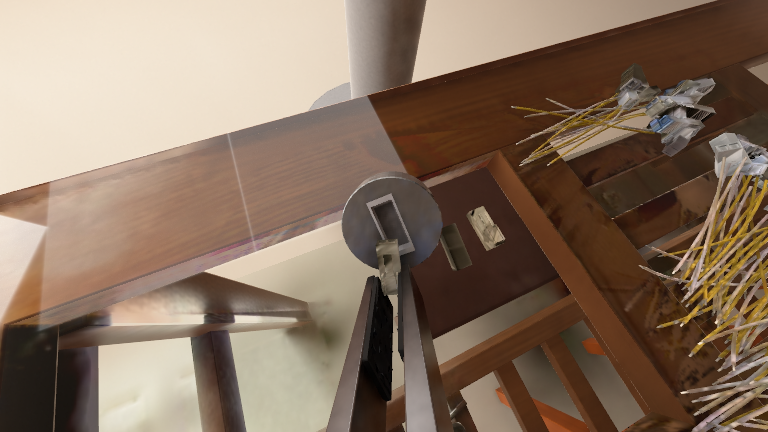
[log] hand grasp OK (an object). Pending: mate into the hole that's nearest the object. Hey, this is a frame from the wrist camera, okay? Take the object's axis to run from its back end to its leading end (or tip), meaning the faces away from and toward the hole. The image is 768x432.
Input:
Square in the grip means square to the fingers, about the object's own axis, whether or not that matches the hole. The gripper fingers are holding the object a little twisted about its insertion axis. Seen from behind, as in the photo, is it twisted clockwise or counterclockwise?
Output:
Clockwise

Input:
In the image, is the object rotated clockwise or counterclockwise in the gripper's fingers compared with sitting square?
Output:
clockwise

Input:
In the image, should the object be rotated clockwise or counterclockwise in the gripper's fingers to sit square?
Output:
counterclockwise

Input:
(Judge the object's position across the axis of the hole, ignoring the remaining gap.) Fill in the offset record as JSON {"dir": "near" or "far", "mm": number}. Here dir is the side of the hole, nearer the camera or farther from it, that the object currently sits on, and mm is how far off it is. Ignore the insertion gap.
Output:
{"dir": "far", "mm": 18.6}

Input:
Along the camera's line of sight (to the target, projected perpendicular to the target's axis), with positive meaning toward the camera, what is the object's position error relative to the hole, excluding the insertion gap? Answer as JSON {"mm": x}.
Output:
{"mm": -18.6}

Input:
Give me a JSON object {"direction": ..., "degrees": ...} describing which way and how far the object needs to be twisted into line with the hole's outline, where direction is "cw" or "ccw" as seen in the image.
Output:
{"direction": "ccw", "degrees": 15}

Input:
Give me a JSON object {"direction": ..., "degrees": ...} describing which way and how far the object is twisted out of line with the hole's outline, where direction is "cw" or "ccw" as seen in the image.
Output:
{"direction": "cw", "degrees": 15}

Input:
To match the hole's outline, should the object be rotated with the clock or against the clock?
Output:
against
